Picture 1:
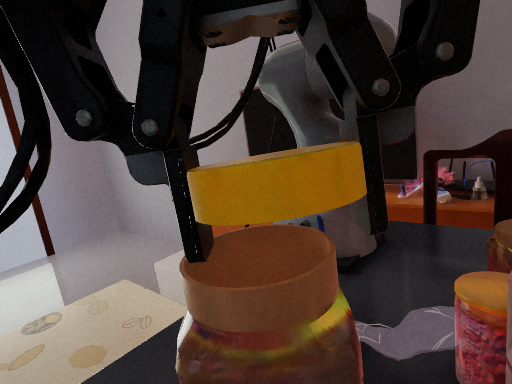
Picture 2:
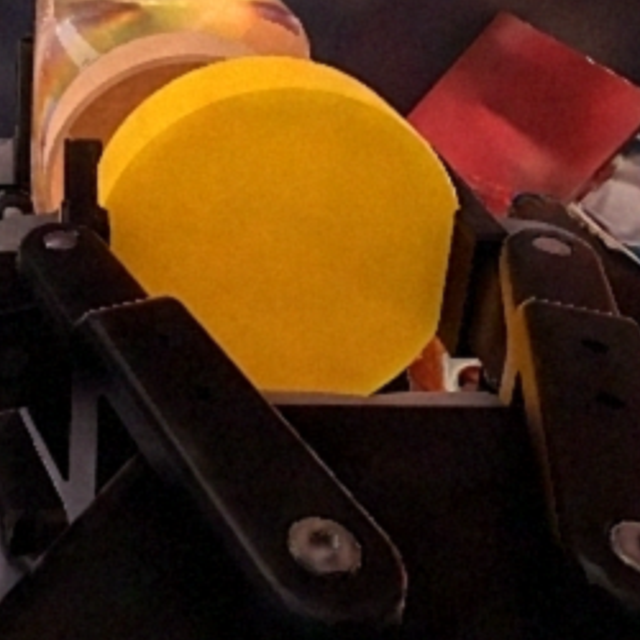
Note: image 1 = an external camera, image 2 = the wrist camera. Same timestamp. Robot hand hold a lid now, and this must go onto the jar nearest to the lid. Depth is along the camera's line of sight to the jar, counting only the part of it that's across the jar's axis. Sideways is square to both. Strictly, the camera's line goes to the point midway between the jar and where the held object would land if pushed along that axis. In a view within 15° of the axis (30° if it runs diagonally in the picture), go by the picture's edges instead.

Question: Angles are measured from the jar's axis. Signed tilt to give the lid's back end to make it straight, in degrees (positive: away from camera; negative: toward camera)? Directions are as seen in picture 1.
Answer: -4°

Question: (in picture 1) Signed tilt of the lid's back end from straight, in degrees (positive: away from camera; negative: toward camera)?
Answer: +4°

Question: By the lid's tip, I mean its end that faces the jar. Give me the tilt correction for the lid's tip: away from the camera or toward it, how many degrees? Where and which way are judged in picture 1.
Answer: Away from the camera, 4°

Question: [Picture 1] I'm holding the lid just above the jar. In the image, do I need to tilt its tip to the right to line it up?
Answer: No

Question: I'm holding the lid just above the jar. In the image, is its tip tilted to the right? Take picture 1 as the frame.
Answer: Yes

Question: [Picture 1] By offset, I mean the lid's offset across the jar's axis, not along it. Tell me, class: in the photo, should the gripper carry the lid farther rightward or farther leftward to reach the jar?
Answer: It should carry it farther leftward.

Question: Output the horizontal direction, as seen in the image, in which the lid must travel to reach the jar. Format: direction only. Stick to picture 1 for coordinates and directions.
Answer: left

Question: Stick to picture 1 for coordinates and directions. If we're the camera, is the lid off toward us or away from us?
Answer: away from us
